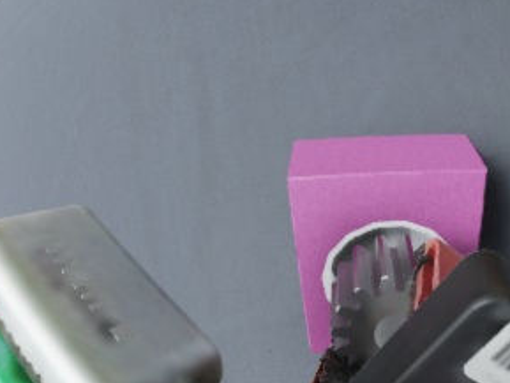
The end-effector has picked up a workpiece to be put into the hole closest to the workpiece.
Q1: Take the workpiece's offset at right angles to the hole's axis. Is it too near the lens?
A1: Yes
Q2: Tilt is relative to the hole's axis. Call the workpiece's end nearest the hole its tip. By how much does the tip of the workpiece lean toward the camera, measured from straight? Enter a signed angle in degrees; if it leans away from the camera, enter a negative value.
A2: -4.4°
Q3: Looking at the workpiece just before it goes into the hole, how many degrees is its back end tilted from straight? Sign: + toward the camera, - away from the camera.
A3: +4.4°
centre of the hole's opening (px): (390,278)
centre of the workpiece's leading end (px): (393,287)
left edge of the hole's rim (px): (329,288)
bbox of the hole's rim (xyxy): [328, 226, 450, 324]
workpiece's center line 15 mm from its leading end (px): (397,313)
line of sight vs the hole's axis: 37.9 degrees
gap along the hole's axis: 12.5 mm
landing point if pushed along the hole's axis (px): (389,265)
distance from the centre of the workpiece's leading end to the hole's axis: 6.0 mm
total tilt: 4.5 degrees
